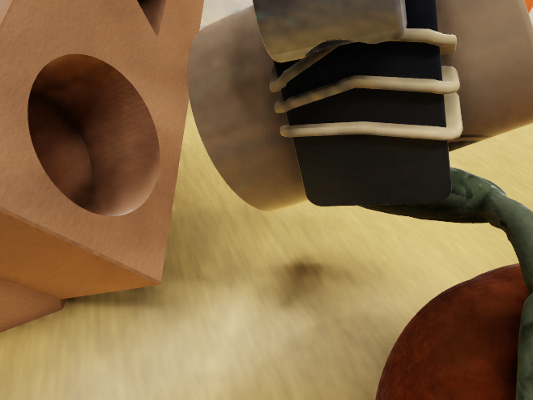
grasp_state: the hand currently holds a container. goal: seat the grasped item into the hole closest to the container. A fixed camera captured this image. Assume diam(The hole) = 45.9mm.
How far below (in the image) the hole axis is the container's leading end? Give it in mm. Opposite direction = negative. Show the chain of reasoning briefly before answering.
Leading end at x=249, y=116, hole at x=103, y=133
Gap along the axis ≈ 42.1 mm
Pushed straight in, it lands at x=123, y=162
Its miss has a component of 34.2 px toward the bottom of the picture
Scale that way ≈ 3.61 px/mm
Offset = 34.2 / 3.61 = 9.5 mm
Answer: 9.5
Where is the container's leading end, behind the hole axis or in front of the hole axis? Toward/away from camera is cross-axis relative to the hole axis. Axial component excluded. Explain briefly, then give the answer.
Leading end at x=249, y=116, hole at x=103, y=133
Gap along the axis ≈ 42.1 mm
Pushed straight in, it lands at x=123, y=162
Its miss has a component of 7.6 px away from the viewer
Scale that way ≈ 2.52 px/mm
Offset = 7.6 / 2.52 = 3.0 mm
Answer: Behind
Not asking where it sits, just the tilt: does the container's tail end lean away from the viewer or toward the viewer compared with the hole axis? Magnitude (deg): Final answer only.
1° toward
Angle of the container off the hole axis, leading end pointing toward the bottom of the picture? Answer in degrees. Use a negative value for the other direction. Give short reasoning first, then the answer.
Leading end at x=249, y=116
50 mm back along its center line: x=494, y=22
If it were straight, that would be at x=495, y=26
The difference has a component of 5.1 px toward the top of the picture
At about 5.84 px/mm, that's 5.1 / 5.84 = 0.9 mm
Its tail end leans asin(0.9 / 50) = 1° that way, so its leading end points toward the bottom of the picture
Answer: 1
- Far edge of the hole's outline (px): x=151, y=116
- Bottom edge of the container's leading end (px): x=285, y=204
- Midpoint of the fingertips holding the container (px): x=386, y=138
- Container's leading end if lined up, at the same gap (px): x=229, y=79
